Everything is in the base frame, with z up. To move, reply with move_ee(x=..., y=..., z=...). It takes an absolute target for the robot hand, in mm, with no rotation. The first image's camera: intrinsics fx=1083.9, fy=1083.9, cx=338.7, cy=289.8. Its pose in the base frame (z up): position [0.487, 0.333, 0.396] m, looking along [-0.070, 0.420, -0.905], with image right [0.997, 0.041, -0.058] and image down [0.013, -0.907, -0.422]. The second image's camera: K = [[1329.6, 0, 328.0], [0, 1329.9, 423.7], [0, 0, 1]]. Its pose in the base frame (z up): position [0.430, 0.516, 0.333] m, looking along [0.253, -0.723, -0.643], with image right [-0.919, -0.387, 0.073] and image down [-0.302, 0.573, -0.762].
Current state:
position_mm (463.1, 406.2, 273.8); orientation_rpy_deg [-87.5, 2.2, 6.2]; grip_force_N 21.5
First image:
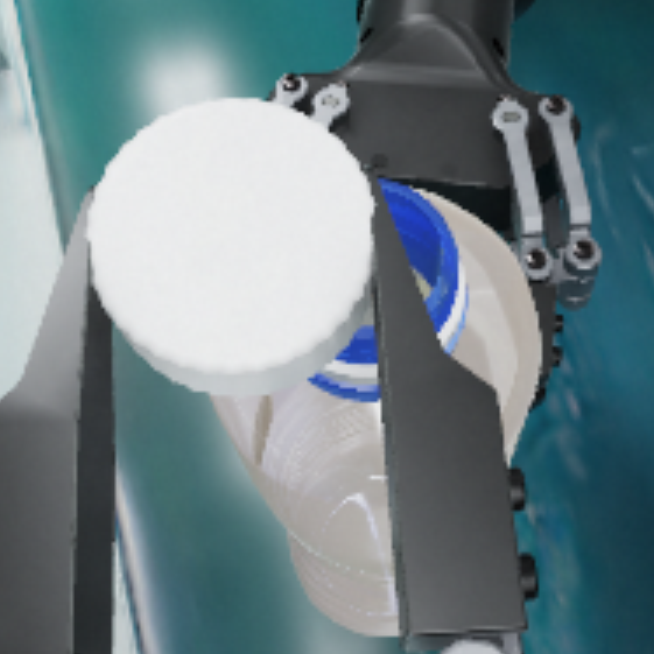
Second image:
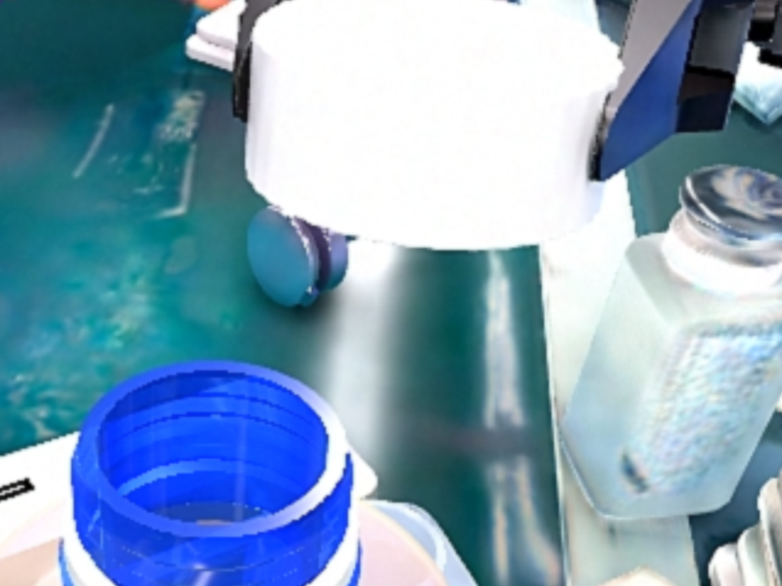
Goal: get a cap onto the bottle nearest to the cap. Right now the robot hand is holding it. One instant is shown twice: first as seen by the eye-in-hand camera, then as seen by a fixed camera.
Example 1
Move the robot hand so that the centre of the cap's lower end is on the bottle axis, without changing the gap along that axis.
move_ee(x=478.4, y=422.8, z=273.8)
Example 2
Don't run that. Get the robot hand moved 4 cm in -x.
move_ee(x=423.1, y=406.2, z=273.8)
